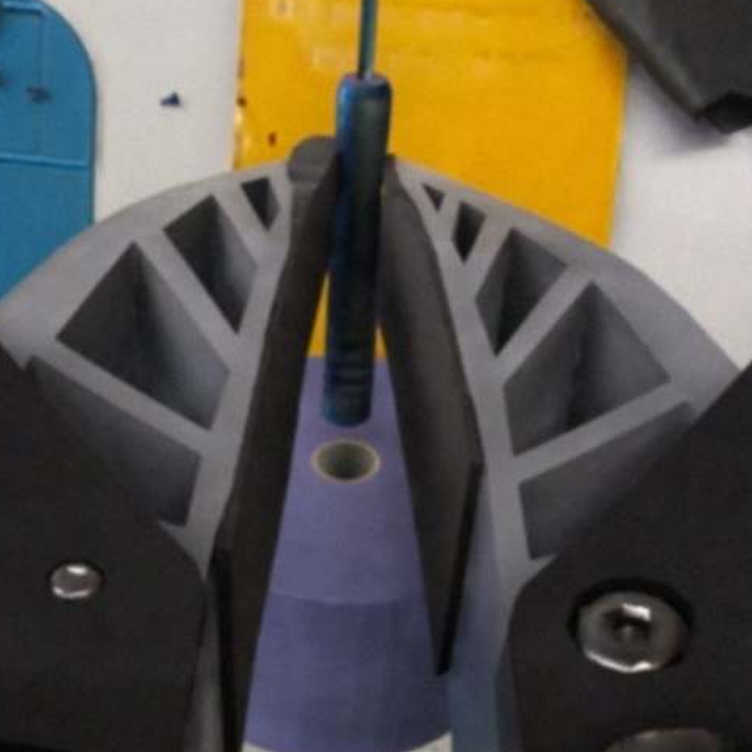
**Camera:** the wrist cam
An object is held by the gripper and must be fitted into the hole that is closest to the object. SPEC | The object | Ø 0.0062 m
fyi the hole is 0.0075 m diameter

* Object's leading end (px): (346, 415)
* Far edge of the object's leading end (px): (347, 401)
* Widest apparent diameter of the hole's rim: 59 px
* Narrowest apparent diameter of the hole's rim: 37 px
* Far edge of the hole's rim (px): (346, 442)
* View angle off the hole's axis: 48 degrees
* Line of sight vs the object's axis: 54 degrees
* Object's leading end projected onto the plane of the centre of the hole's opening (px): (343, 459)
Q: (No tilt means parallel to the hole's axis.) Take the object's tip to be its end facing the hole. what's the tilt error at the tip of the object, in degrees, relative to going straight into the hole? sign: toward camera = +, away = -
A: +3°
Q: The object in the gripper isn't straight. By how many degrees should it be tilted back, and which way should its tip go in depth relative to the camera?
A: 3°, tip away from the camera
